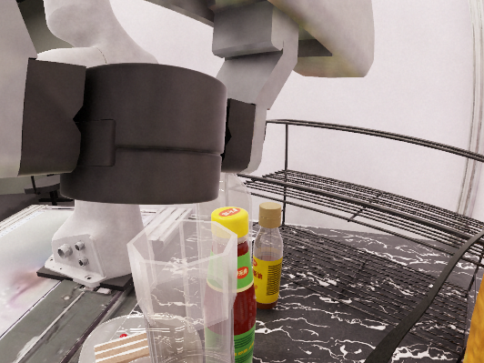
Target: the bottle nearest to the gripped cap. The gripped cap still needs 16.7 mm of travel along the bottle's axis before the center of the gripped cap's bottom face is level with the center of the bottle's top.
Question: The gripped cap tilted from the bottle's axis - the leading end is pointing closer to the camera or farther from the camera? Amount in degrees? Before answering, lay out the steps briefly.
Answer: If it were straight, the gripped cap would be seen about 74° from end-on
It's seen about 83° from end-on
Its upper end leans 83 - 74 = 9° farther from the camera, so its leading end points closer to the camera
Final answer: Closer, 9°
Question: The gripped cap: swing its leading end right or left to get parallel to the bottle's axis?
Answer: Right
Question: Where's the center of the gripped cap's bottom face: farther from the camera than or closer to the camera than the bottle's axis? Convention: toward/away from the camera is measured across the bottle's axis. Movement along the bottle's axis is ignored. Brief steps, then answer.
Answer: Leading end at [139, 192], bottle at [182, 239]
Gap along the axis ≈ 16.7 mm
Pushed straight on, it lands at [148, 261]
Its miss has a component of 18.5 px closer to the camera
Scale that way ≈ 1.82 px/mm
Offset = 18.5 / 1.82 = 10.2 mm
Final answer: Closer
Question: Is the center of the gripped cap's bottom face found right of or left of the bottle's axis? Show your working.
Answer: Leading end at [139, 192], bottle at [182, 239]
Gap along the axis ≈ 16.7 mm
Pushed straight on, it lands at [148, 261]
Its miss has a component of 35.6 px left
Scale that way ≈ 4.04 px/mm
Offset = 35.6 / 4.04 = 8.8 mm
Final answer: Left
